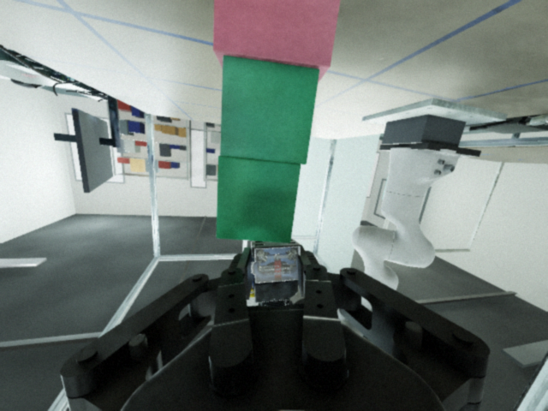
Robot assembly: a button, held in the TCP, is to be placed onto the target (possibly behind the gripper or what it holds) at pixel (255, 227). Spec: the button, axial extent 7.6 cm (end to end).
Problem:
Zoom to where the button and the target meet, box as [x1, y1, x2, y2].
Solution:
[140, 150, 400, 410]
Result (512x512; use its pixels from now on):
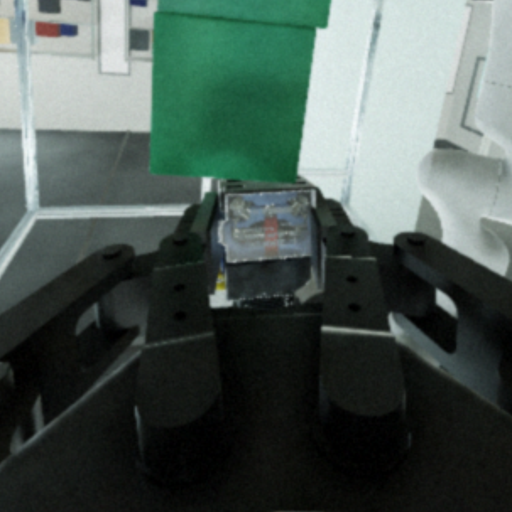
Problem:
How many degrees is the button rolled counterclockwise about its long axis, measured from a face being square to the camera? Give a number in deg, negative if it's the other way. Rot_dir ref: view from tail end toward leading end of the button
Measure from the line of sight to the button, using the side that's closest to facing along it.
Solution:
-8.2
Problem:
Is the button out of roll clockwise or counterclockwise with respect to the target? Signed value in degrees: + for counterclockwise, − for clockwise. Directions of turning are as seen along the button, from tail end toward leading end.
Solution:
-4.2
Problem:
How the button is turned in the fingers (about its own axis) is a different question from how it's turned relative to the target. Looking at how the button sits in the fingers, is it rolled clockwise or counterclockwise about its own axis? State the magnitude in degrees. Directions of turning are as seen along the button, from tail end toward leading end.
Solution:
7.4° clockwise
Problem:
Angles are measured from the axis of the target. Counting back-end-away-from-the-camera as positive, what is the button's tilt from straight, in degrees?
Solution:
-13.9 degrees
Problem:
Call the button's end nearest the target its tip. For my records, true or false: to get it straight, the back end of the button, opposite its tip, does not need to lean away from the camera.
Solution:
False
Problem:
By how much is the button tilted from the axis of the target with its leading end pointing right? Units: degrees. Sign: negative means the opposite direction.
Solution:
-6.8
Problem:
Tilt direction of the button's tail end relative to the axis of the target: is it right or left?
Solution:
right
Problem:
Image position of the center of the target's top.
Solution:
[226, 152]
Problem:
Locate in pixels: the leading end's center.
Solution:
[265, 181]
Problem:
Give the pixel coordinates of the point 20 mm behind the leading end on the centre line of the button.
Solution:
[266, 234]
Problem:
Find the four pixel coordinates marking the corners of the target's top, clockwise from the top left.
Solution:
[174, 128], [281, 136], [297, 184], [148, 175]
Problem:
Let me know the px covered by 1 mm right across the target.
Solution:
2.6
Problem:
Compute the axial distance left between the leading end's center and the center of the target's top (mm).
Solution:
9.2
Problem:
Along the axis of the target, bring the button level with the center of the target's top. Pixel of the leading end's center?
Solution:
[267, 159]
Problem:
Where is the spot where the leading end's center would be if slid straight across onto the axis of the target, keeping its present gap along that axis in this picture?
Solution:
[224, 174]
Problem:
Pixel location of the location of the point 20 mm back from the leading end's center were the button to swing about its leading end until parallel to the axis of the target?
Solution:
[260, 228]
